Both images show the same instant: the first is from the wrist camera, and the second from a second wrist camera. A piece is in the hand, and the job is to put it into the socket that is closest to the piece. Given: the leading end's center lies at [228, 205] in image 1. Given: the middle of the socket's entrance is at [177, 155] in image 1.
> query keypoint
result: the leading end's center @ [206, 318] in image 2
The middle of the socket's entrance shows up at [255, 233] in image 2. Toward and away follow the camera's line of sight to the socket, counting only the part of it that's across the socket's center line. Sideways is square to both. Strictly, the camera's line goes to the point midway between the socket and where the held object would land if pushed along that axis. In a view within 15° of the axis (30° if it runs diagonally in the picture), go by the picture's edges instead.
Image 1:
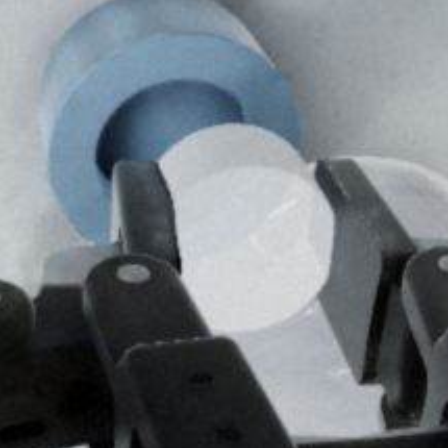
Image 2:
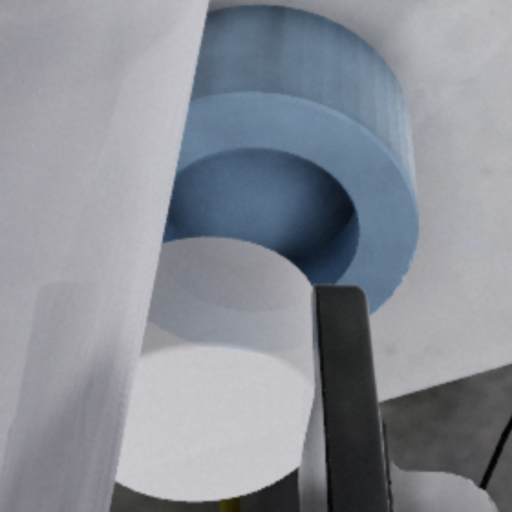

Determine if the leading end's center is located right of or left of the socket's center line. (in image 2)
Left
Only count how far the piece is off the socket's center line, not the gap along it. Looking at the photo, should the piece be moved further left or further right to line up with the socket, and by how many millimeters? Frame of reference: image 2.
Further right, 5 mm
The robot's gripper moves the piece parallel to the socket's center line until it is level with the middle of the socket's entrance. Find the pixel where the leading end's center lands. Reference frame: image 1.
[205, 156]
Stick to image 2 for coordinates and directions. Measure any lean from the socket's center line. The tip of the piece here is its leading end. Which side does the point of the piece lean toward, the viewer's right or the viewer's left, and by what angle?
The viewer's left, 4°
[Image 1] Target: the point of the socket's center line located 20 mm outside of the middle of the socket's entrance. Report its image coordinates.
[199, 207]
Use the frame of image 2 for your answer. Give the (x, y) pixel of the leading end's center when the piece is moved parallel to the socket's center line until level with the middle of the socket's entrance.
[218, 228]
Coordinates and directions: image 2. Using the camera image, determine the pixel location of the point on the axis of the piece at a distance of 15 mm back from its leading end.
[203, 411]
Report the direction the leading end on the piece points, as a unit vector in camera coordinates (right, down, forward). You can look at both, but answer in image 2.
[-0.12, -0.57, 0.82]
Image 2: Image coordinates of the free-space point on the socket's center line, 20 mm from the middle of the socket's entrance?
[246, 329]
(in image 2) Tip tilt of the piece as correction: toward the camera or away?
As correction, the tip should be tilted 4° away from the camera.
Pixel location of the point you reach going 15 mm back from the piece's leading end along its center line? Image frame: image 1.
[243, 245]
